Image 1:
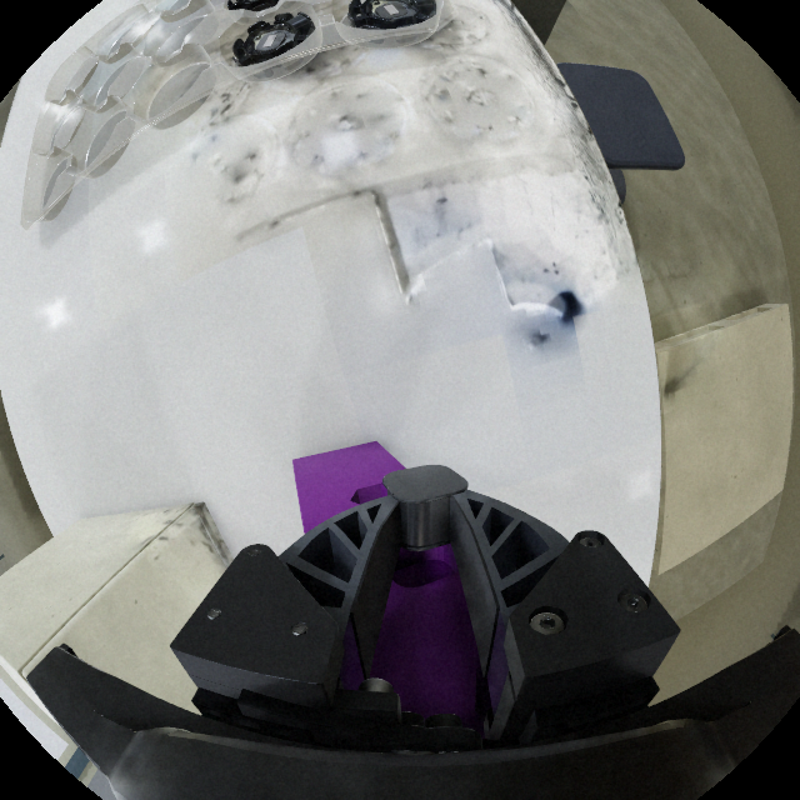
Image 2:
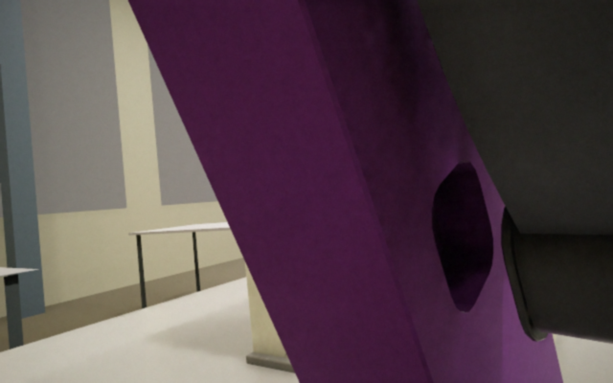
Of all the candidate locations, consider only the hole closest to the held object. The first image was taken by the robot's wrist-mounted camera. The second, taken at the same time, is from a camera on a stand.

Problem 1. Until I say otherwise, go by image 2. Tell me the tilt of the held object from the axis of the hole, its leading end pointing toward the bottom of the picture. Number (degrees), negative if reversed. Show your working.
Leading end at [528, 249]
10 mm back along its center line: [594, 251]
If it were straight, that would be at [595, 249]
The difference has a component of 1.7 px toward the bottom of the picture
At about 6.14 px/mm, that's 1.7 / 6.14 = 0.3 mm
Its tail end leans asin(0.3 / 10) = 2° that way, so its leading end points toward the top of the picture
Answer: -2
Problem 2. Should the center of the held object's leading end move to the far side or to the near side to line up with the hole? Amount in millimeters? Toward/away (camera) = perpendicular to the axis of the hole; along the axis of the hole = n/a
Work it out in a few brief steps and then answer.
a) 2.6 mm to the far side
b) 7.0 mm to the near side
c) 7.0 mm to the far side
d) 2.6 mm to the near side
Image 2: leading end at [528, 249], hole at [466, 233]
Image 1: leading end at [426, 530], hole at [421, 560]
Let g be the gap along the axis, d the offset away from image 2's camera, and s the offset downward in image 2
s ≈ 3.1 mm
In image 2 it looks 10.4 mm out along the axis: 0.93 g + 0.36 d - 0.01 s = 10.4
In image 1 it looks 3.2 mm across the axis (right is positive): -0.98 d + 0.2 s = 3.2
Solving: g = 12.2 mm, d = -2.6 mm
Answer: a
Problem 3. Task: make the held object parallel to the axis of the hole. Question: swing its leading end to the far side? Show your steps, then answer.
If it were straight, the held object would be seen about 76° from end-on
It's seen about 72° from end-on
Its tail end leans 76 - 72 = 4° to the near side, so its leading end points to the far side
Answer: No
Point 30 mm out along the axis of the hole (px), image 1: [412, 493]
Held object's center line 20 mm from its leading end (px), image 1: [424, 483]
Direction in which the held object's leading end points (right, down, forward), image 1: [0.06, 0.98, 0.19]
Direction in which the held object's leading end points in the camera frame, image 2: [-0.69, 0.06, 0.72]
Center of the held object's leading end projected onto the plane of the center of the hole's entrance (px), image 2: [462, 248]
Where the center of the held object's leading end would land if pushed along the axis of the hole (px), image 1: [429, 555]
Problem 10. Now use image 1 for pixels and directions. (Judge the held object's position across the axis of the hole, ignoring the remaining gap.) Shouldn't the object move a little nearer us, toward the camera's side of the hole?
Yes
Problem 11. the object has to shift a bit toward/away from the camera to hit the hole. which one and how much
toward, 2.5 mm
